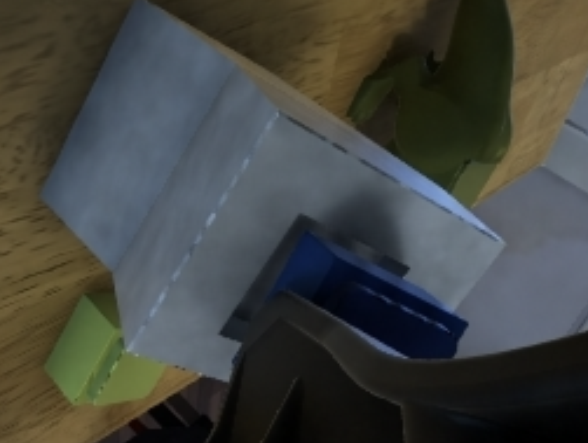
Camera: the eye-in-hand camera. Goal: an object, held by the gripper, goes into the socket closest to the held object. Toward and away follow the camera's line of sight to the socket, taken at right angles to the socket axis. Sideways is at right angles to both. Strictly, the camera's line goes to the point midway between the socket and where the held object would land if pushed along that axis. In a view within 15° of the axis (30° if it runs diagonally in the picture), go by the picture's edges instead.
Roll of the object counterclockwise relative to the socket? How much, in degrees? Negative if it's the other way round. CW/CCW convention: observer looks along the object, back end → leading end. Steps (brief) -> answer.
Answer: Across its leading end, its midline runs from (294, 388) to (368, 260)
Matched to the socket, that would run from (294, 388) to (368, 261)
So it's rolled about 0°
=> 0

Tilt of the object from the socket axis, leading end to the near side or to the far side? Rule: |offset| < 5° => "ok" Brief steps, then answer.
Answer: If it were straight, the object would be seen about 43° from end-on
It's seen about 30° from end-on
Its back end leans 43 - 30 = 13° to the near side, so its leading end points to the far side
=> Far side

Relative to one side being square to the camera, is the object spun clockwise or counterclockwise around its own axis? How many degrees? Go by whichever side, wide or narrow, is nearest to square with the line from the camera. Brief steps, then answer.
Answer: Across its leading end, its midline runs from (294, 388) to (368, 260)
Square to the camera, that would run from (273, 373) to (388, 277)
So it's rolled about 23° counterclockwise
=> Counterclockwise, 23°
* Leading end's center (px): (330, 325)
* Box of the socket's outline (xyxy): [217, 212, 410, 373]
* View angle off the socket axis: 40°
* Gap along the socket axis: 8.8 mm
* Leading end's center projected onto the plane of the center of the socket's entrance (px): (317, 302)
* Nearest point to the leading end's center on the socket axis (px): (330, 323)
